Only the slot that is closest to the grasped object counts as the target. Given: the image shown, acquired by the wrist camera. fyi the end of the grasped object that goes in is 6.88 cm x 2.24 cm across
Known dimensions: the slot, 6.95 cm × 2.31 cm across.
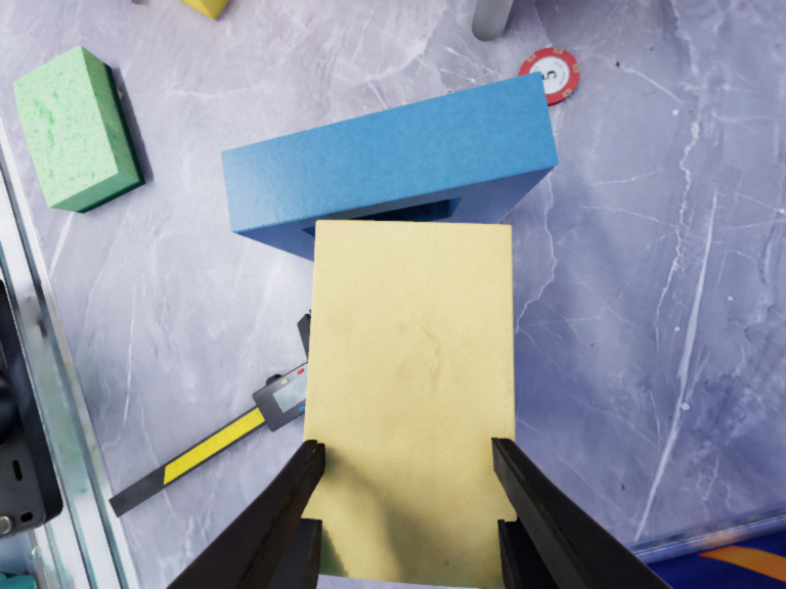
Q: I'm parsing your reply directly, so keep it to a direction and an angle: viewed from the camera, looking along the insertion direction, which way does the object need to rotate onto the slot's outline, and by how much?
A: counterclockwise 5°

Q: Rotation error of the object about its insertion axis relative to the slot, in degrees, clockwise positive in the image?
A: +5

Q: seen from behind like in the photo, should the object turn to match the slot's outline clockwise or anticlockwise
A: anticlockwise

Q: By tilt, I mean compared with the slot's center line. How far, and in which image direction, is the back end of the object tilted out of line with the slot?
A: 11° to the left

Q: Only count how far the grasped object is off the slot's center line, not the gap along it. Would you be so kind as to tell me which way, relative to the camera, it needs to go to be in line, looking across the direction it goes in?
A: Away from the camera

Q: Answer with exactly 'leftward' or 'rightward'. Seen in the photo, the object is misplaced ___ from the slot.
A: rightward

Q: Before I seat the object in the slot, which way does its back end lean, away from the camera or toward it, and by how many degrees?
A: Toward the camera, by 3 degrees.

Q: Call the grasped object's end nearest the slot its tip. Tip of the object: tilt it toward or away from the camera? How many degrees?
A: Toward, 3°
